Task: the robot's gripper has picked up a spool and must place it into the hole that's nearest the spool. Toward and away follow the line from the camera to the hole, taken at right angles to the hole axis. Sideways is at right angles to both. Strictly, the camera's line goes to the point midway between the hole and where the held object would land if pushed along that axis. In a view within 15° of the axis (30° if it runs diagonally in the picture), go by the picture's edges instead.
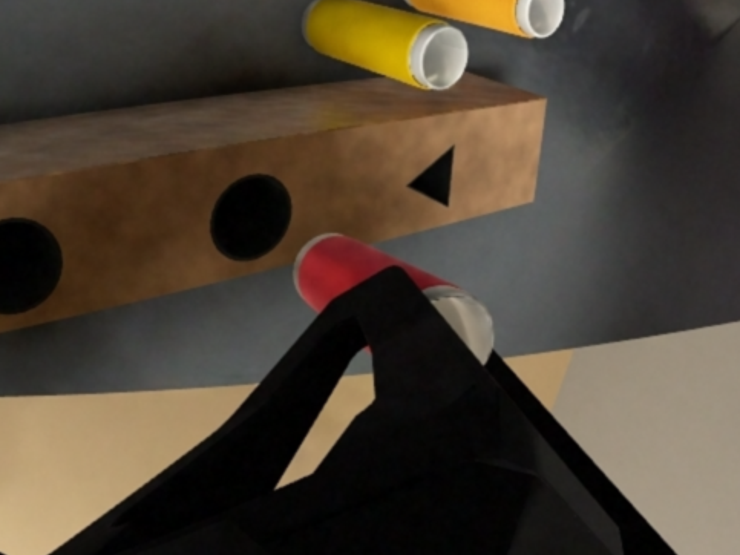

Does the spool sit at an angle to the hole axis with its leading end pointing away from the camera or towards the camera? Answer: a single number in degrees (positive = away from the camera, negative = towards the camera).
+21
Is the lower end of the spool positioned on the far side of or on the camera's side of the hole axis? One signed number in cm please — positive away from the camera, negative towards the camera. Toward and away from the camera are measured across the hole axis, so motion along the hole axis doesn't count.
0.00
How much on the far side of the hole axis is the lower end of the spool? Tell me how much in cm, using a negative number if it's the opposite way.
0.00
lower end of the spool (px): [329, 270]
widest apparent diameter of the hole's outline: 84 px
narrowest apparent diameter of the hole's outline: 68 px
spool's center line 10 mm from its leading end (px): [344, 280]
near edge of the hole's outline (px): [223, 197]
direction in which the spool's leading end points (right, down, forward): [-0.37, -0.08, 0.93]
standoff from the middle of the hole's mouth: 3.47 cm
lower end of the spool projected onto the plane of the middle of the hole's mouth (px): [253, 216]
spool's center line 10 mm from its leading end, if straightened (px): [356, 289]
